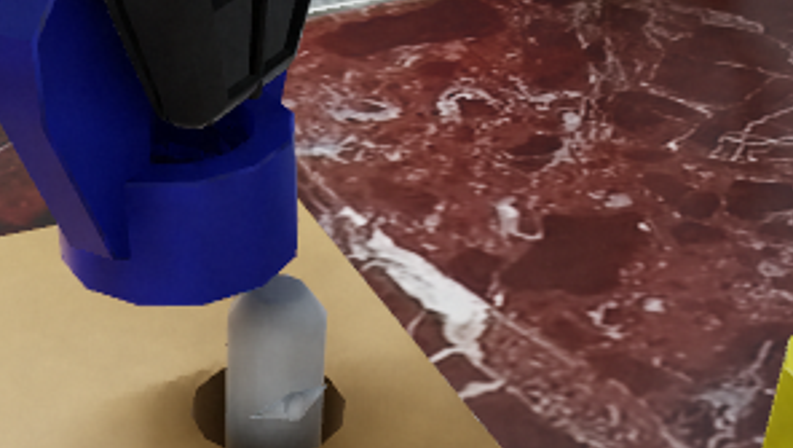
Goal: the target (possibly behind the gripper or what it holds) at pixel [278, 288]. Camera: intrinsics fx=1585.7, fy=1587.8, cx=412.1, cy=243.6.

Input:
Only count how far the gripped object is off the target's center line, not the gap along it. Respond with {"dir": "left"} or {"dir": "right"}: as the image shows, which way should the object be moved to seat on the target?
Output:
{"dir": "right"}

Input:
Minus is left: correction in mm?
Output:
8.7 mm

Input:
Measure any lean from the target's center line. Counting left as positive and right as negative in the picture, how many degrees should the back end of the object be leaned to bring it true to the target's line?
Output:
-3°

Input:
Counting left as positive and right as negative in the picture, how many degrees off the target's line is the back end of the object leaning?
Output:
3°

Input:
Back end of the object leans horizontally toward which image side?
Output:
Left

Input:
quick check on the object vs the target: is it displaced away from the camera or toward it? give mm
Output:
away from the camera, 3.5 mm

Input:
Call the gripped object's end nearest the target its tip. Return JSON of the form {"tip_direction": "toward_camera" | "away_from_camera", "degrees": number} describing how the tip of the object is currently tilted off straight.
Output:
{"tip_direction": "toward_camera", "degrees": 3}
